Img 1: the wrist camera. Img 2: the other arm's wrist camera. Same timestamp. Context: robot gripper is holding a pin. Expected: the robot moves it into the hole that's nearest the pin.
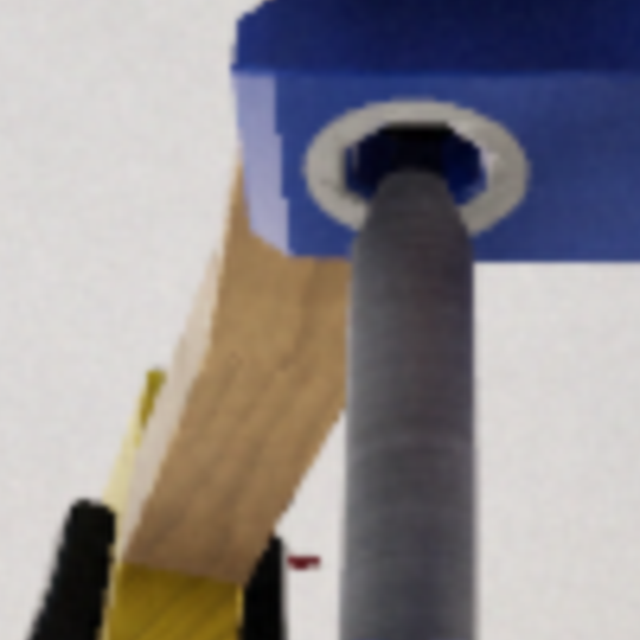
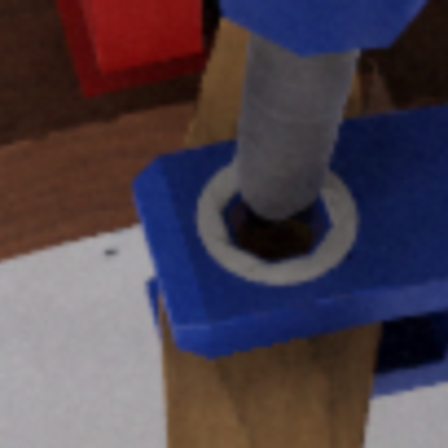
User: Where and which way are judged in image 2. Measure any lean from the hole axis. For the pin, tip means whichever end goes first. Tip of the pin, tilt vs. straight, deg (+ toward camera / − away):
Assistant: -3°

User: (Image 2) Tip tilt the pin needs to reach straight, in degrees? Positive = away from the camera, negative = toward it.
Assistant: -3°

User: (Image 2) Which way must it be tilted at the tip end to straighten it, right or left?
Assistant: right

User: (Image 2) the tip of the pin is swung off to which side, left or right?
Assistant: left

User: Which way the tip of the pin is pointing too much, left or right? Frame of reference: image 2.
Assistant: It points too much to the left.
